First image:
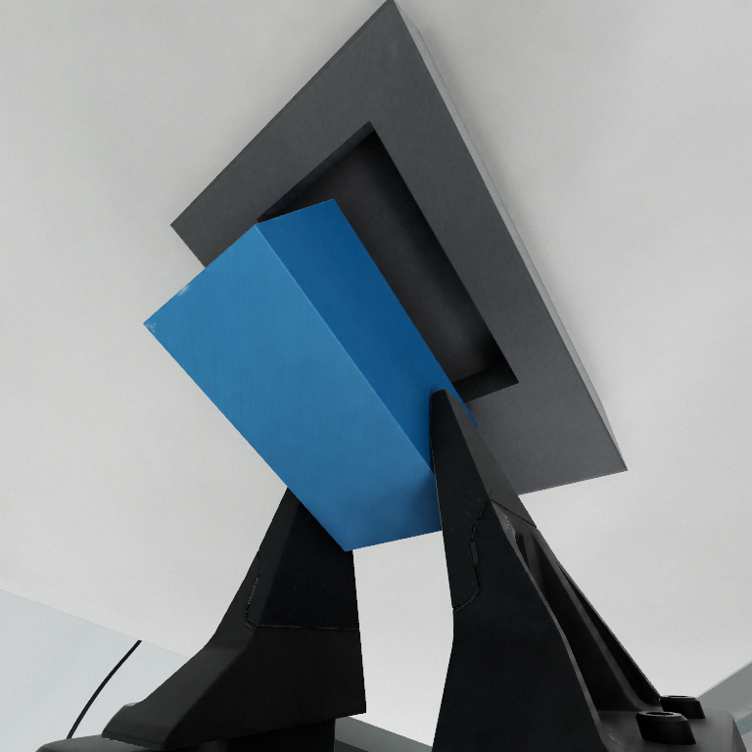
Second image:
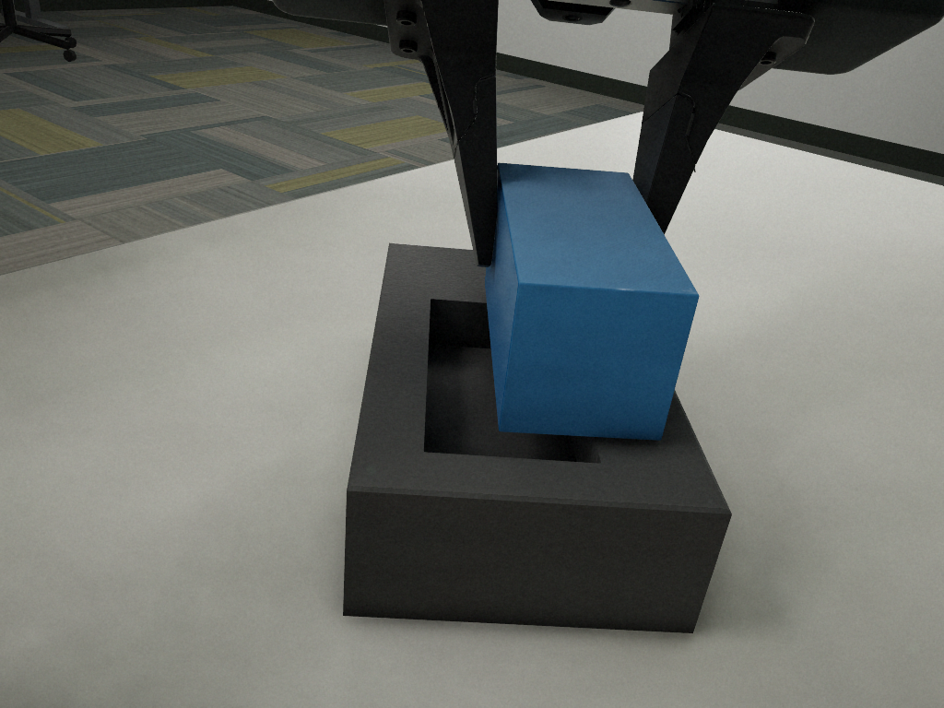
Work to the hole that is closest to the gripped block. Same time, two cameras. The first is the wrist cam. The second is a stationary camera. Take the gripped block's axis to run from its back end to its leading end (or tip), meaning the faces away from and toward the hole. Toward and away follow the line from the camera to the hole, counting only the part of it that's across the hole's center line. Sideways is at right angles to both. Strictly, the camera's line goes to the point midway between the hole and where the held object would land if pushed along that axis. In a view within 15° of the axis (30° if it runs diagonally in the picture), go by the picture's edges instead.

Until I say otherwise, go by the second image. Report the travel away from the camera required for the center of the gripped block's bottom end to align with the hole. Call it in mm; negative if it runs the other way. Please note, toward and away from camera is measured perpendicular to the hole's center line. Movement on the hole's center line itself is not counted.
-10
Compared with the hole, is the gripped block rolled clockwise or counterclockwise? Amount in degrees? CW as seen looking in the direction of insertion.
0°
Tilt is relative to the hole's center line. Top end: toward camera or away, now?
toward
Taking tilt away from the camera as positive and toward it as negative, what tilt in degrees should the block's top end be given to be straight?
+2°
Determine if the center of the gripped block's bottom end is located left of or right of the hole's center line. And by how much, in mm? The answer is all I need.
right, 15 mm
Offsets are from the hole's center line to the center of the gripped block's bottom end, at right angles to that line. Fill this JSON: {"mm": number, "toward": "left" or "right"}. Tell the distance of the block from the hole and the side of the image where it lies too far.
{"mm": 15, "toward": "right"}
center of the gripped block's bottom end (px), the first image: [360, 350]
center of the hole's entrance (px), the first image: [391, 303]
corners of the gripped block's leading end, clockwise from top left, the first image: [239, 274], [333, 197], [478, 424], [380, 458]
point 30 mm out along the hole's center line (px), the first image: [364, 351]
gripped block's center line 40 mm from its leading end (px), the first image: [310, 426]
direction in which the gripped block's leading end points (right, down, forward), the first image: [0.26, -0.50, 0.83]
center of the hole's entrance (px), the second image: [502, 368]
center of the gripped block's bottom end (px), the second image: [560, 350]
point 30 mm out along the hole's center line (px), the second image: [516, 268]
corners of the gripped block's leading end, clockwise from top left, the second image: [484, 282], [605, 290], [661, 441], [498, 432]
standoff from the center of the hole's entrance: 3 mm
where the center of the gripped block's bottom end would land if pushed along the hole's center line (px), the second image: [559, 358]
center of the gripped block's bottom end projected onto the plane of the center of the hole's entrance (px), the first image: [363, 346]
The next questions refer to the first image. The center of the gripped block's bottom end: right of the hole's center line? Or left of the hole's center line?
left
